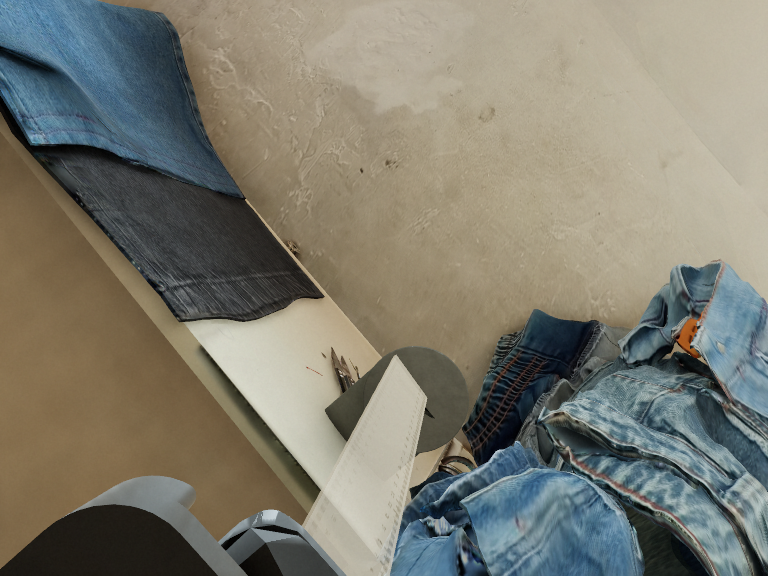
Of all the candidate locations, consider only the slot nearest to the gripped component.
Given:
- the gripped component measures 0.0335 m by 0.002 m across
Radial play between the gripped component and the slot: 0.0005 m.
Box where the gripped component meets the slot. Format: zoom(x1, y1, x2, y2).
zoom(350, 300, 480, 430)
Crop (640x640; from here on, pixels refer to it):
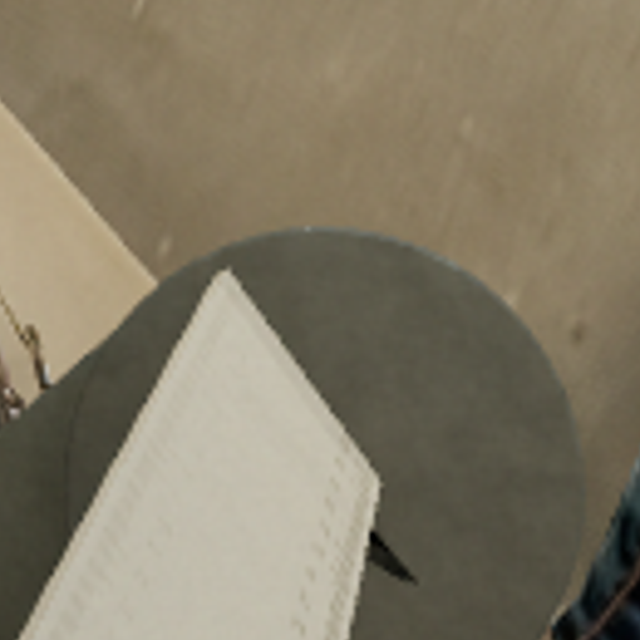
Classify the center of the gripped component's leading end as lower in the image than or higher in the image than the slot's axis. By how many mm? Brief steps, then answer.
Leading end at (297, 379), slot at (322, 489)
Gap along the axis ≈ 15.5 mm
Pushed straight in, it lands at (298, 373)
Its miss has a component of 115.0 px up in the image
Scale that way ≈ 7.65 px/mm
Offset = 115.0 / 7.65 = 15.0 mm
Answer: higher, 15.0 mm
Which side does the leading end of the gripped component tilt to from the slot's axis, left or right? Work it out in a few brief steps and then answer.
Leading end at (297, 379)
50 mm back along its center line: (264, 473)
If it were straight, that would be at (296, 399)
The difference has a component of 32.3 px left
At about 8.84 px/mm, that's 32.3 / 8.84 = 3.7 mm
Its back end leans asin(3.7 / 50) = 4° that way, so its leading end points right
Answer: right
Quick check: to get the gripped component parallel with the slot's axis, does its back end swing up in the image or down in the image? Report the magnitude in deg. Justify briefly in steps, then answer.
Leading end at (297, 379)
50 mm back along its center line: (264, 473)
If it were straight, that would be at (296, 399)
The difference has a component of 74.4 px down in the image
At about 8.91 px/mm, that's 74.4 / 8.91 = 8.4 mm
Its back end leans asin(8.4 / 50) = 10° that way, so its leading end points up in the image
Answer: up, 10°
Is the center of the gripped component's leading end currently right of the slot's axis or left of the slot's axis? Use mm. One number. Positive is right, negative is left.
-3.2
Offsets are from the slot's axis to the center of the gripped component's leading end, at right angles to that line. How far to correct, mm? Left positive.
-3.2 mm
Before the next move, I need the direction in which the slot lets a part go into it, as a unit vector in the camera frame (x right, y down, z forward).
[0.04, 0.08, 1.00]
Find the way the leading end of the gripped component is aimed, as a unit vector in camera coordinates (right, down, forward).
[0.11, -0.09, 0.99]
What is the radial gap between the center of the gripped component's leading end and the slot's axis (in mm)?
15.4 mm
